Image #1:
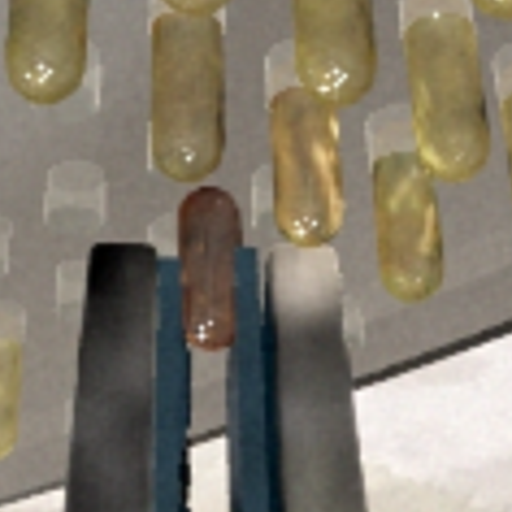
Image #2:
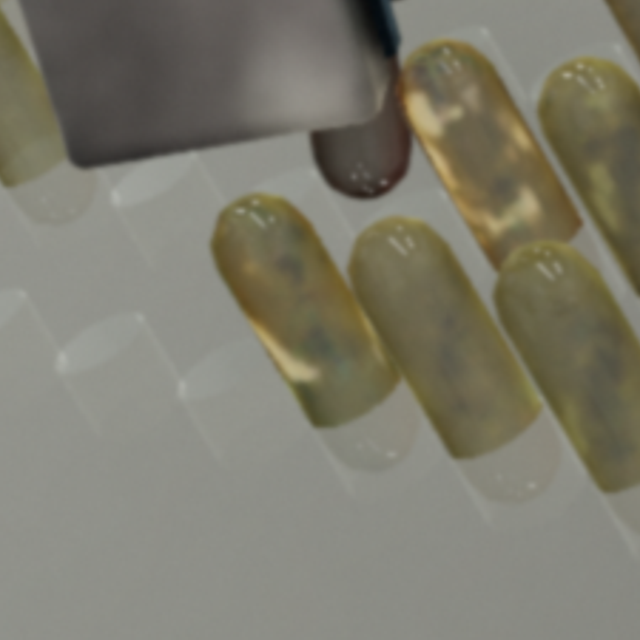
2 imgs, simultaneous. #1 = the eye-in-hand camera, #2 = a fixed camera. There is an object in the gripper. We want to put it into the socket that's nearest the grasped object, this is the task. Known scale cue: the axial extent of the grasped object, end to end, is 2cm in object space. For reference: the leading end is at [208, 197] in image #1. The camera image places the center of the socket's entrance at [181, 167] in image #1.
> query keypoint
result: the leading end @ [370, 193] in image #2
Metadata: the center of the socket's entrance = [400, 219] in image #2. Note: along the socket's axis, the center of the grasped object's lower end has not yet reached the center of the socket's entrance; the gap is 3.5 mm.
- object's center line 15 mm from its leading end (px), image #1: [212, 305]
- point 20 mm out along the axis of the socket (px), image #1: [181, 354]
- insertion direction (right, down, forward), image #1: [-0.02, -0.77, 0.64]
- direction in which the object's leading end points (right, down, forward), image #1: [-0.04, -0.51, 0.86]
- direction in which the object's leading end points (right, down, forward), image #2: [0.18, 0.85, 0.50]
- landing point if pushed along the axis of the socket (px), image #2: [397, 238]
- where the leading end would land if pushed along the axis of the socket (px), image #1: [207, 166]
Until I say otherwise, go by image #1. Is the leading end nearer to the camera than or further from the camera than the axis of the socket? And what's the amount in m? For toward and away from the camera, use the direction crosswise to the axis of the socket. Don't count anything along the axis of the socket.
nearer, 0.0001 m
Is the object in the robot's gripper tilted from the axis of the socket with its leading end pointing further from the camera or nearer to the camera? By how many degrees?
further, 20°
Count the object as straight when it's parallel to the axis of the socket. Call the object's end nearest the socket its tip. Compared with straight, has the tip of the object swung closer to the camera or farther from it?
farther
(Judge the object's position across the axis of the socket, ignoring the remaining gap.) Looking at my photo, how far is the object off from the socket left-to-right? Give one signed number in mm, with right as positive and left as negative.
+2.6 mm
